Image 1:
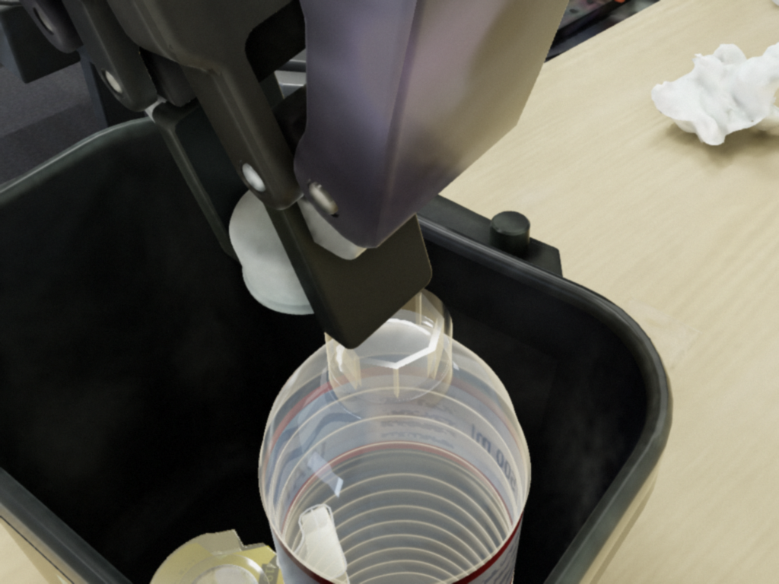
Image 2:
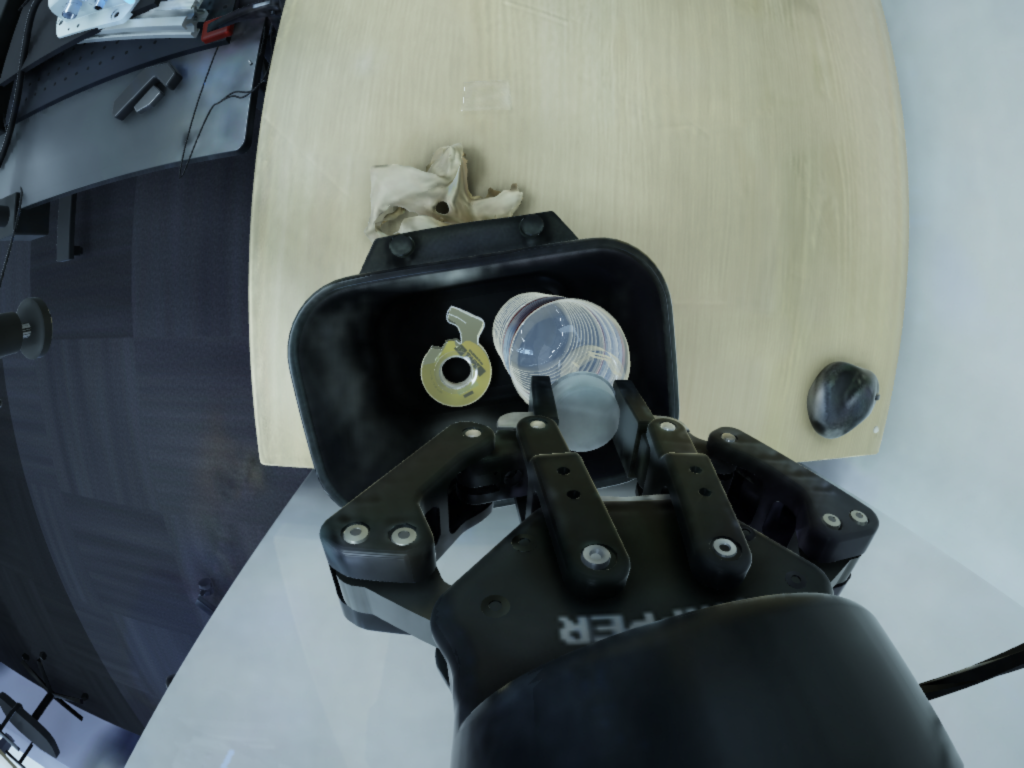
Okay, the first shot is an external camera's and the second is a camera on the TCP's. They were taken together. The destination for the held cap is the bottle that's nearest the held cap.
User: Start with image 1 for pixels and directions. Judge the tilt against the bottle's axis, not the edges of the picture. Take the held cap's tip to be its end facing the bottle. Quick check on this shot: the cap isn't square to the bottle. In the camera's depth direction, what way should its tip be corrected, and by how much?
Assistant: Toward the camera, 1.6°
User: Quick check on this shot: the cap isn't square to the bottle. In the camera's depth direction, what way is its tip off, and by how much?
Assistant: Away from the camera, 1.6°
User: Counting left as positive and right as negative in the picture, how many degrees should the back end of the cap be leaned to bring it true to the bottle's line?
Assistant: -11.6°
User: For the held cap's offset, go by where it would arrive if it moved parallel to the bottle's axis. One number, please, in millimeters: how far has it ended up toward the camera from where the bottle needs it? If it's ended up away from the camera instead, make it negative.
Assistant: -4.9 mm
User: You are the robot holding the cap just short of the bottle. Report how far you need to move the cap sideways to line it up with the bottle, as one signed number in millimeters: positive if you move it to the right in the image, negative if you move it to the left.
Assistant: +12.2 mm
